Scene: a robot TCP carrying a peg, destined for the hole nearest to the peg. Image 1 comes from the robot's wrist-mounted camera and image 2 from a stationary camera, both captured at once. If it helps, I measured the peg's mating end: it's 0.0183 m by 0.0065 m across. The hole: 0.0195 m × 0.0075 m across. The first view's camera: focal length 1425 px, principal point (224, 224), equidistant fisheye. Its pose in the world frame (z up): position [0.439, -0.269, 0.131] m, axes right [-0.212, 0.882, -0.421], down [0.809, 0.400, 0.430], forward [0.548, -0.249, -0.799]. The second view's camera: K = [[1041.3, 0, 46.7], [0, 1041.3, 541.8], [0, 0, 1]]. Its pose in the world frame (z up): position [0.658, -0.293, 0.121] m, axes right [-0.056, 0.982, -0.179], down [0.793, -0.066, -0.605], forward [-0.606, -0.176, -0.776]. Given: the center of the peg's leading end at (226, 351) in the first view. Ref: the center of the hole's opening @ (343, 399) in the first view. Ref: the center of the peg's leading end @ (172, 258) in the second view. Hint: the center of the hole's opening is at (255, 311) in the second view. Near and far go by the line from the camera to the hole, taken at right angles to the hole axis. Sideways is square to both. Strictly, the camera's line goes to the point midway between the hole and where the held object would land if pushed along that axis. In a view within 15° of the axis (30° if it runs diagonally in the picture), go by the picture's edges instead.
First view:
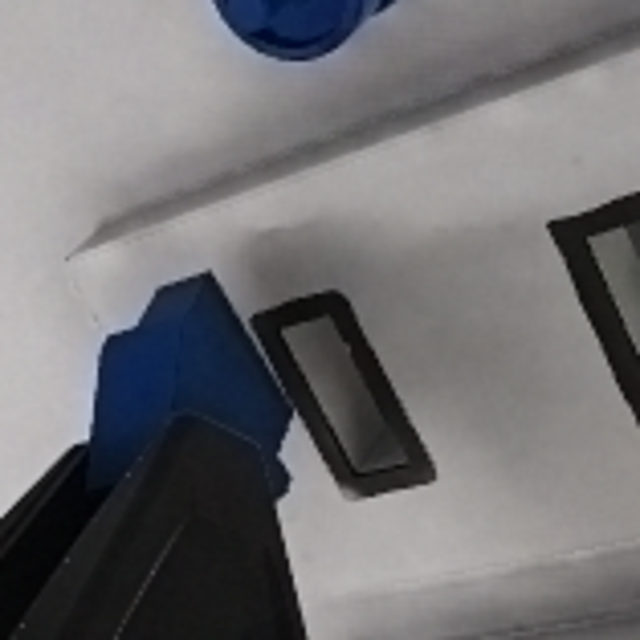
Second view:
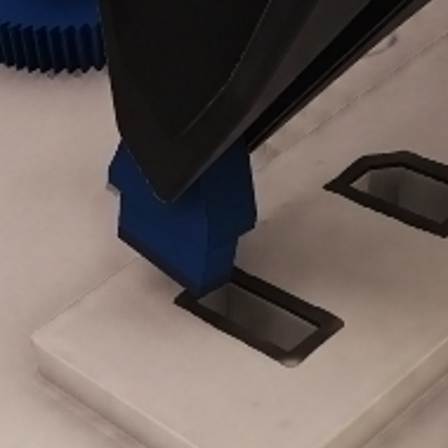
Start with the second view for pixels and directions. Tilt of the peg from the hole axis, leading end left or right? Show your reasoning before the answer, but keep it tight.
Leading end at (172, 258)
10 mm back along its center line: (179, 201)
If it were straight, that would be at (166, 201)
The difference has a component of 13.0 px right
At about 7.09 px/mm, that's 13.0 / 7.09 = 1.8 mm
Its rear end leans asin(1.8 / 10) = 10° that way, so its leading end points left
So: Left
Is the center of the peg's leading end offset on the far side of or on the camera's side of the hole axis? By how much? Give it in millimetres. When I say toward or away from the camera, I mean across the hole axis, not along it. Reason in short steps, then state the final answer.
The second view: leading end at (172, 258), hole at (255, 311)
The first view: leading end at (226, 351), hole at (343, 399)
Let g be the gap along the axis, d the offset away from the second view's camera, and s the offset to the right in the second view
s ≈ -11.7 mm
In the second view it looks 8.7 mm out along the axis: 0.76 g + 0.65 d + 0.03 s = 8.7
In the first view it looks 2.5 mm out along the axis: 0.64 g - 0.76 d - 0.15 s = 2.5
Solving: g = 7.4 mm, d = 5.3 mm
So: 5.3 mm to the far side
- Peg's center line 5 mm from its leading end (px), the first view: (213, 380)
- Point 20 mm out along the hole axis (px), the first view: (268, 509)
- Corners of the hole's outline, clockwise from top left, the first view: (273, 330), (332, 313), (412, 466), (353, 479)
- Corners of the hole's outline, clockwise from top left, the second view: (191, 299), (225, 274), (323, 324), (288, 352)
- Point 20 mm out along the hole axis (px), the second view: (252, 197)
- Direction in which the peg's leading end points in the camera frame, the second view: [0.00, 0.59, 0.81]
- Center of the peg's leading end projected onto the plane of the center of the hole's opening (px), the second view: (176, 297)
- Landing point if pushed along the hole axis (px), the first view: (256, 315)
